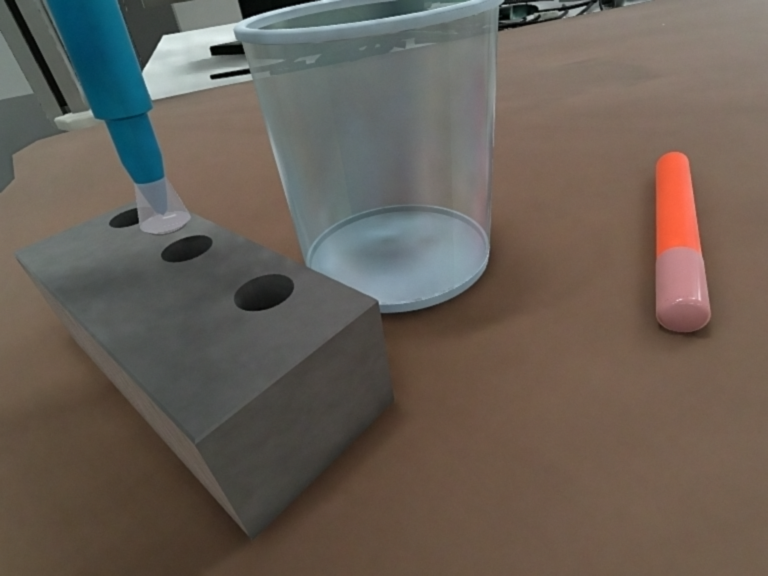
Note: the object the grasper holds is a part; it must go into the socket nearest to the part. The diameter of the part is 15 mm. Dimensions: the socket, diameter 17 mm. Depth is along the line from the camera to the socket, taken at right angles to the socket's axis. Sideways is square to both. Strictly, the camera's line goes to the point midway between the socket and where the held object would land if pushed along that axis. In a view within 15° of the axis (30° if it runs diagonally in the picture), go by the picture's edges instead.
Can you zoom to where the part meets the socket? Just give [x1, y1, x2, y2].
[0, 50, 290, 340]
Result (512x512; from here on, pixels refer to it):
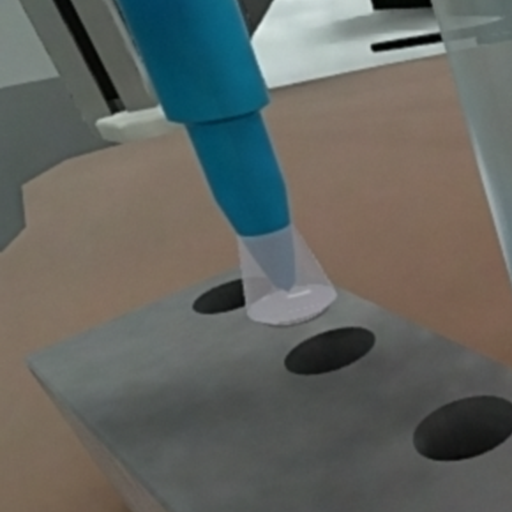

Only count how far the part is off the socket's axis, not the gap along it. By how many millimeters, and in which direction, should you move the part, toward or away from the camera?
4 mm away from the camera

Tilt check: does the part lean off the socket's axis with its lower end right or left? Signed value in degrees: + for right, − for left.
-3

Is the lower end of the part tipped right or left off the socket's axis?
left

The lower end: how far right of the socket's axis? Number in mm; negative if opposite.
-3

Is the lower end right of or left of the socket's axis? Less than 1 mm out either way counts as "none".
left

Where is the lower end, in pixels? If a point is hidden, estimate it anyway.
[296, 313]

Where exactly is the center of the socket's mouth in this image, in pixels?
[330, 349]

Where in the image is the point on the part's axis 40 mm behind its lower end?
[206, 75]

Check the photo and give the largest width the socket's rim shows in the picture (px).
95 px

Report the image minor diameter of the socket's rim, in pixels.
40 px

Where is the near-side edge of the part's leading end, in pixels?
[302, 327]

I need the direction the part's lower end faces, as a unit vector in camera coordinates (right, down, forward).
[0.08, 0.83, 0.56]

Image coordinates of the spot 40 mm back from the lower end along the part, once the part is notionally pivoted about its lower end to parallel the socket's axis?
[190, 79]

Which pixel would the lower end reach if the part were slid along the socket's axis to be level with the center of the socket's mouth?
[319, 363]
